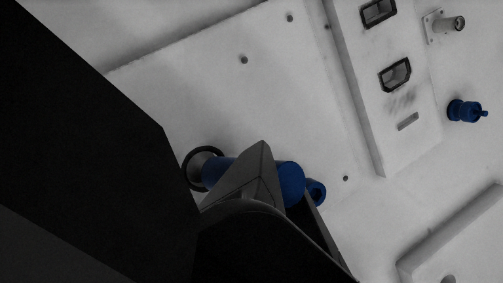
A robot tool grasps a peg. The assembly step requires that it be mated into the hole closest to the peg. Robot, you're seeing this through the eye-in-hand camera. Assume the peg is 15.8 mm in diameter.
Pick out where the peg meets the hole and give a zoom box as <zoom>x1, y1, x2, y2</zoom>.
<zoom>140, 123, 300, 283</zoom>
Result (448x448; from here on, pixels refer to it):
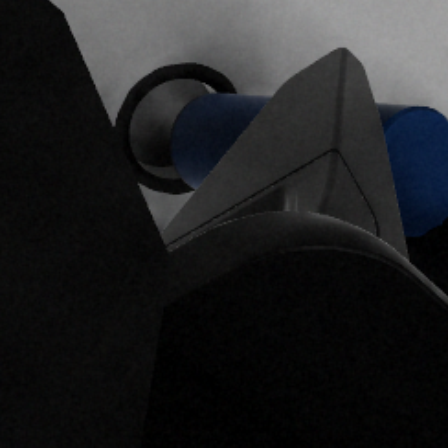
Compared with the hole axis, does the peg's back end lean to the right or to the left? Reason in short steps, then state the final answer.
Leading end at [212, 142]
30 mm back along its center line: [324, 157]
If it were straight, that would be at [285, 199]
The difference has a component of 42.6 px to the right
At about 6.85 px/mm, that's 42.6 / 6.85 = 6.2 mm
Its back end leans asin(6.2 / 30) = 12° that way, so its leading end points to the left
=> right
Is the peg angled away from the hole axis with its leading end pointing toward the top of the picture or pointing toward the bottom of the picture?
down
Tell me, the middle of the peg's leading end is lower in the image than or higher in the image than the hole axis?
lower
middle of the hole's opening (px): [180, 130]
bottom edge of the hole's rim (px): [181, 180]
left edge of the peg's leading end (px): [167, 149]
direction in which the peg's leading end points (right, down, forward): [-0.59, 0.00, 0.81]
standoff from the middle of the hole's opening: 4.9 mm
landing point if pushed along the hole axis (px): [202, 134]
